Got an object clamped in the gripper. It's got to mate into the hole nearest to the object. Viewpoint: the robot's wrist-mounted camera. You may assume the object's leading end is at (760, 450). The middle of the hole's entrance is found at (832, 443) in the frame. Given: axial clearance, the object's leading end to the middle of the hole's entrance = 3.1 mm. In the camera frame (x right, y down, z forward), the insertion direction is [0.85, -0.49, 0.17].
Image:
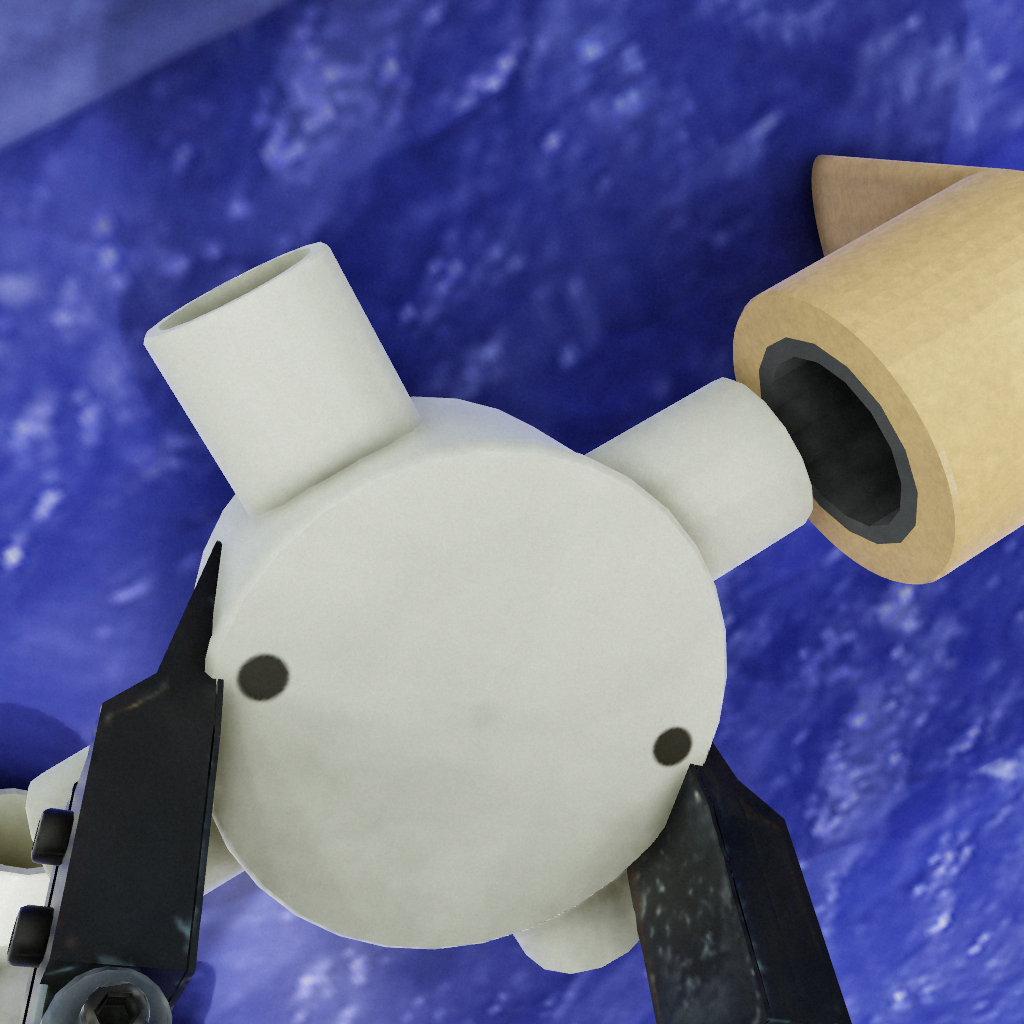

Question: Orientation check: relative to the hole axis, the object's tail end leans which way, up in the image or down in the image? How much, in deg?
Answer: 0°
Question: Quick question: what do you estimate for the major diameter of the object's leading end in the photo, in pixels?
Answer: 167 px
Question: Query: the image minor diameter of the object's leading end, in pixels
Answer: 62 px
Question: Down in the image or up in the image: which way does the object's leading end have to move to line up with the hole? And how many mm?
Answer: Down, 4.3 mm
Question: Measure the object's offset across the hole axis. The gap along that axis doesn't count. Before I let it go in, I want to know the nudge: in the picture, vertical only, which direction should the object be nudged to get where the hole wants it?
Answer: Down
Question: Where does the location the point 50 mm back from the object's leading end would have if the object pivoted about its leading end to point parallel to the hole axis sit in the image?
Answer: (467, 625)
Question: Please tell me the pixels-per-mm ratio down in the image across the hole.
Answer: 7.5
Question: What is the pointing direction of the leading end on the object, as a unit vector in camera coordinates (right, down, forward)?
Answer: [0.85, -0.50, 0.14]
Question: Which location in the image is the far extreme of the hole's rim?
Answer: (796, 463)
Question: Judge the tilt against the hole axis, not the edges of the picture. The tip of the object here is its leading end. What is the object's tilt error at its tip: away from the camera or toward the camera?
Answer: The tip is off by 2° toward the camera.
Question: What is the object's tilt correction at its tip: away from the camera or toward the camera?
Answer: The tip needs 2° away from the camera.
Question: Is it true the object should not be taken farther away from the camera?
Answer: Yes
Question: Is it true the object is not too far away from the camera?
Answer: No
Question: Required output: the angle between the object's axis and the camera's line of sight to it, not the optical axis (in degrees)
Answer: 69°
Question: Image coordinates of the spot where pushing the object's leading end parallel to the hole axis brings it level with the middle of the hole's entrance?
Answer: (778, 439)
